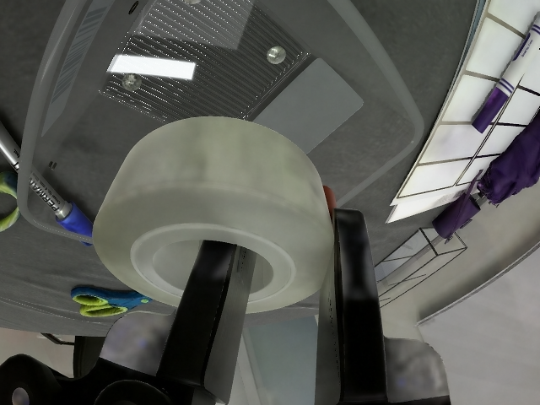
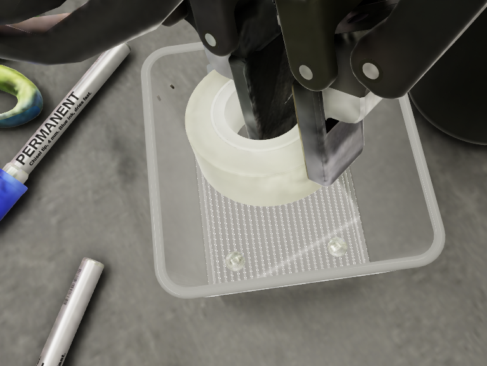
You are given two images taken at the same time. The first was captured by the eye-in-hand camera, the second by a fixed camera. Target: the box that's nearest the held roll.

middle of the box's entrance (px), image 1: (220, 171)
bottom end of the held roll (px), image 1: (223, 206)
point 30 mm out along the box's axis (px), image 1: (243, 277)
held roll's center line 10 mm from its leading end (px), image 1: (220, 239)
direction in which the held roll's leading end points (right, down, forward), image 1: [-0.03, -0.73, 0.68]
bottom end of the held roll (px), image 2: (273, 143)
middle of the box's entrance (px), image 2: (282, 145)
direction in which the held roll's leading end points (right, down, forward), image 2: [0.16, 0.53, 0.83]
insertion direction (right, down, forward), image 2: [0.05, 0.34, 0.94]
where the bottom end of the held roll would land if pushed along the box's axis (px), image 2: (273, 152)
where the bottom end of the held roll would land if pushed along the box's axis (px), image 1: (219, 182)
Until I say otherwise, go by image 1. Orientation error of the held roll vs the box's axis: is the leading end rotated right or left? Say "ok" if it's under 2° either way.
right
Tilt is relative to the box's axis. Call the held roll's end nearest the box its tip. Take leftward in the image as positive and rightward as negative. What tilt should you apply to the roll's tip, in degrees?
13°
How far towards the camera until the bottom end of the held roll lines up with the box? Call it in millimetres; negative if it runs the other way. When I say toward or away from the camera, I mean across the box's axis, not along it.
4.3
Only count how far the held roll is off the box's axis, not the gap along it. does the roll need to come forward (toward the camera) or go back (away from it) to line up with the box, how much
forward, 4.3 mm
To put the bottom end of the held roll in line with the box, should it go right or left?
right
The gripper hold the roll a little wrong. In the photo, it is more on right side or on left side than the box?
Left side
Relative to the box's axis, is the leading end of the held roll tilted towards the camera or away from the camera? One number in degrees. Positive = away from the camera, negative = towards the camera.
6
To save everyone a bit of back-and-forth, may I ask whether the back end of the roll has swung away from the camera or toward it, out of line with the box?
Toward
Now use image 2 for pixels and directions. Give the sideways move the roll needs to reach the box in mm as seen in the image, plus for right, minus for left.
+3.2 mm
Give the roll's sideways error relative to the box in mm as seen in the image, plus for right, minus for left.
-3.2 mm
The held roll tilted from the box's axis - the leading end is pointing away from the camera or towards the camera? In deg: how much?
12° towards
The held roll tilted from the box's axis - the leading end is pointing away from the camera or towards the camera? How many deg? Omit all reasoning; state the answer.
12° towards
